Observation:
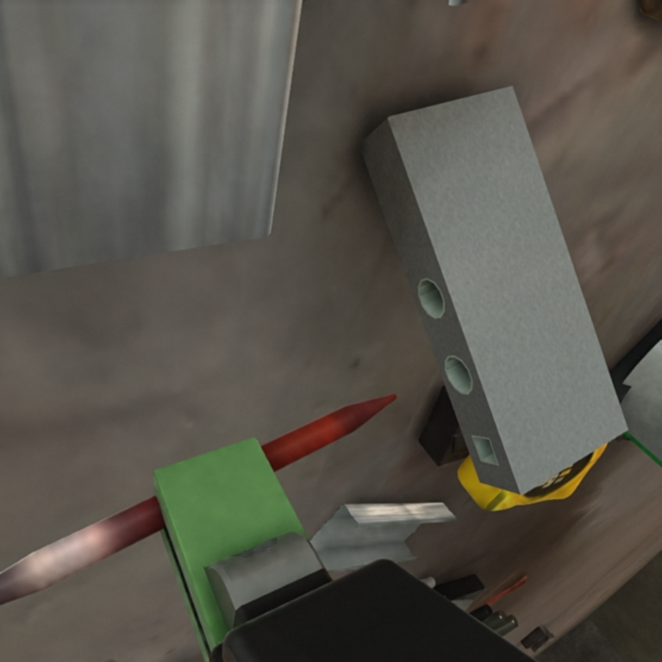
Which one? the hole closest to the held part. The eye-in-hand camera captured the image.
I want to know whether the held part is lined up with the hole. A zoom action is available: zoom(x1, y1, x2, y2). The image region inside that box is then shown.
zoom(290, 230, 540, 480)
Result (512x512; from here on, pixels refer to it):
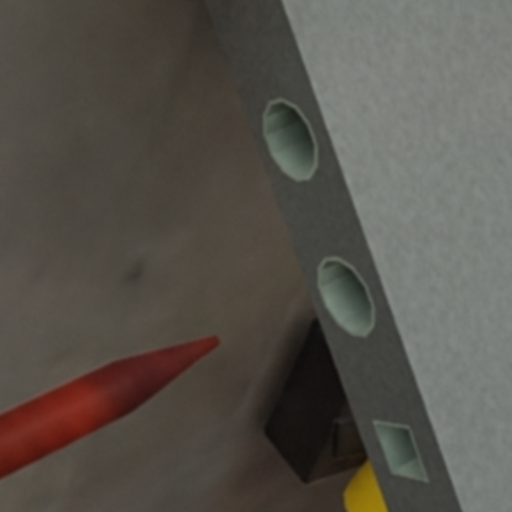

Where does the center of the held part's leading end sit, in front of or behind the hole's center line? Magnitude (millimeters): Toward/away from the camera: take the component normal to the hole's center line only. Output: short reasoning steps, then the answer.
Leading end at [218, 338], hole at [345, 296]
Gap along the axis ≈ 19.6 mm
Pushed straight in, it lands at [330, 286]
Its miss has a component of 8.7 px away from the viewer
Scale that way ≈ 3.67 px/mm
Offset = 8.7 / 3.67 = 2.4 mm
=> behind, 2.4 mm

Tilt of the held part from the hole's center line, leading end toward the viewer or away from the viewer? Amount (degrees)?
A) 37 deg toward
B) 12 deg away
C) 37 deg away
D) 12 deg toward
B
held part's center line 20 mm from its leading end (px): [106, 393]
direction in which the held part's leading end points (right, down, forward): [0.78, -0.29, 0.55]
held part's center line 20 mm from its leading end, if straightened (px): [93, 398]
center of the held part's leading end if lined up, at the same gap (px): [232, 351]
